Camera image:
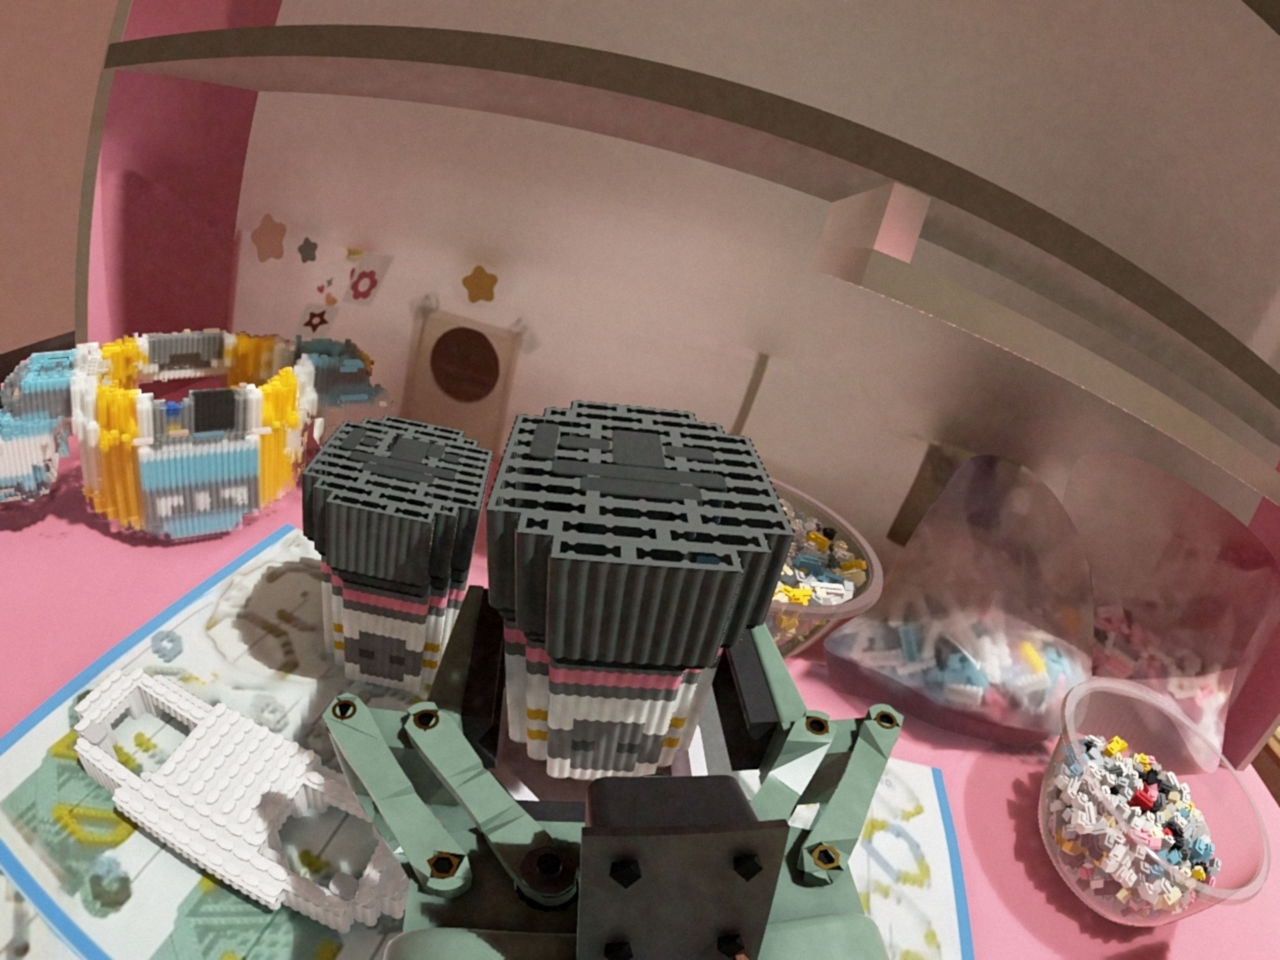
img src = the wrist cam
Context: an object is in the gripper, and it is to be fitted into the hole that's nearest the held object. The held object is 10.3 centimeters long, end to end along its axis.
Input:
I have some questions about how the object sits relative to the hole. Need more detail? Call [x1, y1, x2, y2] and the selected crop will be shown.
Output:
[350, 350, 940, 940]
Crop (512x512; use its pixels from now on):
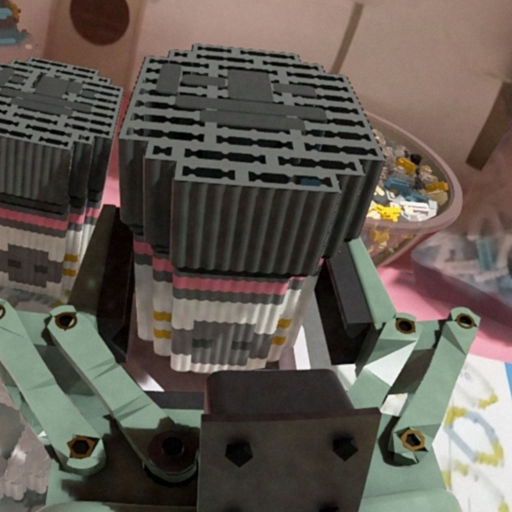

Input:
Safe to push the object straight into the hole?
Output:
Not yet. Tilt the object's top 8° to the right and 5° away from the viewer, pivoting on its lower end. Move the object 3.0 mm to the right and 5.3 mm toward the viewer. Then push it straight in.
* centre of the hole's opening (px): (216, 343)
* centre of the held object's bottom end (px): (216, 321)
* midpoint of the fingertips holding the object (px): (224, 222)
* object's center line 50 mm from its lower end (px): (229, 227)
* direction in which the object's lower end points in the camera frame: [-0.13, 0.88, 0.47]
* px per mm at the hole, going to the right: 2.5
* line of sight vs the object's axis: 39°
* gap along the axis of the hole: 6.6 mm
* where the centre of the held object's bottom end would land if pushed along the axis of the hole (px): (213, 331)
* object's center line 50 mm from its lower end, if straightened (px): (251, 225)
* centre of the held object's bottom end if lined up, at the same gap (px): (220, 332)
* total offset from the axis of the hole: 6.1 mm
